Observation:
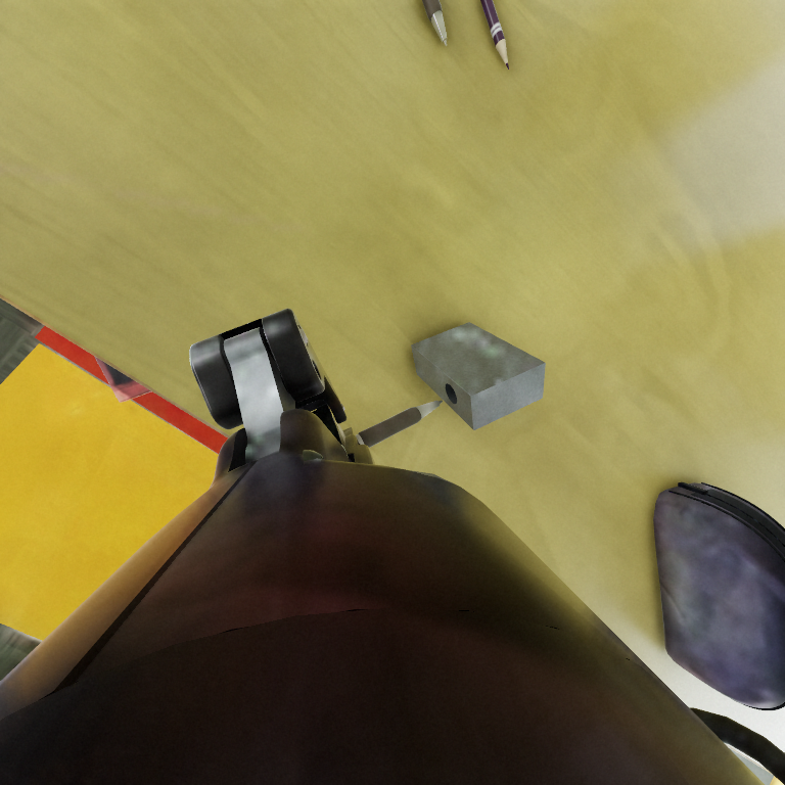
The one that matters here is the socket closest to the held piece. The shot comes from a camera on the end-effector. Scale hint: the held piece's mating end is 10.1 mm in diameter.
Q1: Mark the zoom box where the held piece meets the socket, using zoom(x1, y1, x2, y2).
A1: zoom(380, 350, 490, 460)
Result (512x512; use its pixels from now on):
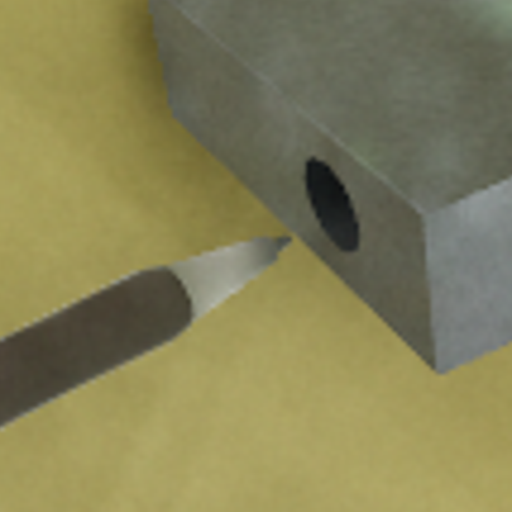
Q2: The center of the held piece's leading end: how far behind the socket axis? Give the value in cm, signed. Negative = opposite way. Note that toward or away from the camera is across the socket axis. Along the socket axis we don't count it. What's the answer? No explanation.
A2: 0.70
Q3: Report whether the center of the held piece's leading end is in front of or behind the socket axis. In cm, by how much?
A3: Behind, 0.70 cm
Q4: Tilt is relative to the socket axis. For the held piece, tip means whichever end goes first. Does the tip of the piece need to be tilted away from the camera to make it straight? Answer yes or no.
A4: no
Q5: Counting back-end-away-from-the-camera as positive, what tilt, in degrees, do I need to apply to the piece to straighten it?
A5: 8.8 degrees
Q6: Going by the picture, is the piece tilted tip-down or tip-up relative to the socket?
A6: tip-up
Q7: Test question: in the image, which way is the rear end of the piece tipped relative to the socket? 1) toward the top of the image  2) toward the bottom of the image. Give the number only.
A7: 2
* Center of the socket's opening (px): (331, 205)
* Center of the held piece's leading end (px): (289, 238)
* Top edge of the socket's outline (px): (309, 158)
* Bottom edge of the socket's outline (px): (353, 253)
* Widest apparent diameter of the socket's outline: 103 px
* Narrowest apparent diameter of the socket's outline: 38 px
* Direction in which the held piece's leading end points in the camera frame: [0.85, -0.39, 0.35]
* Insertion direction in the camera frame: [0.90, -0.38, 0.20]
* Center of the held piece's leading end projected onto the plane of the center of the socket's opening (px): (319, 225)
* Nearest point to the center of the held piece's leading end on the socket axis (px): (300, 219)
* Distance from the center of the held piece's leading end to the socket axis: 0.73 cm
